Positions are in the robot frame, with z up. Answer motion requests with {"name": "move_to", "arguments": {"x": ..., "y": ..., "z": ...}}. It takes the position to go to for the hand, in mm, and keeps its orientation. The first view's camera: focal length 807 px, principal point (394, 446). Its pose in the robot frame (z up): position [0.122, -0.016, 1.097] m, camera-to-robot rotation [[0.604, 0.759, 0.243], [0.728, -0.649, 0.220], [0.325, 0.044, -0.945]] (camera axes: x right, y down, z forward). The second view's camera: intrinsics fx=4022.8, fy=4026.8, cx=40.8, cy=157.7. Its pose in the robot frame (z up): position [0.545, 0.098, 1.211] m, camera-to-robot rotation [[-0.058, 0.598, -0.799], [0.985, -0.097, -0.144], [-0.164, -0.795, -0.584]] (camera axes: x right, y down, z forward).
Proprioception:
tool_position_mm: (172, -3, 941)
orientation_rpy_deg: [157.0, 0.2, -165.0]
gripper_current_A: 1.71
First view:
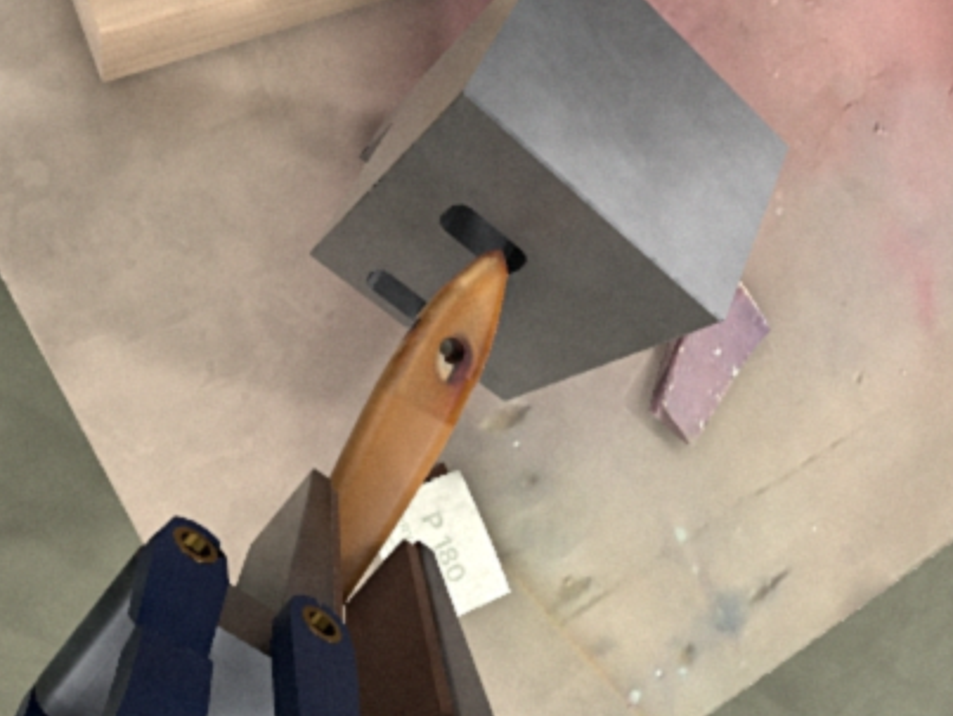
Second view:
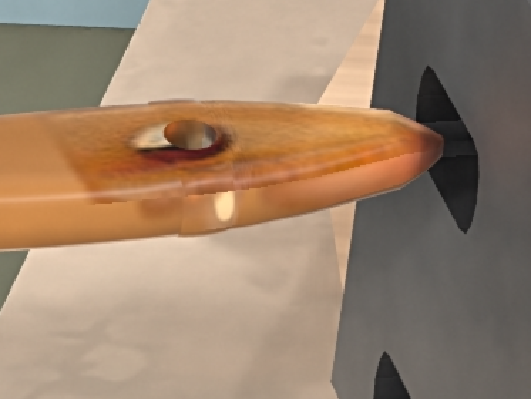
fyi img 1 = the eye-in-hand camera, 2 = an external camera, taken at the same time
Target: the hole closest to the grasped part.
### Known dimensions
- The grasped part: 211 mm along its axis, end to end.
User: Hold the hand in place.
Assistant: {"name": "move_to", "arguments": {"x": 172, "y": -3, "z": 941}}
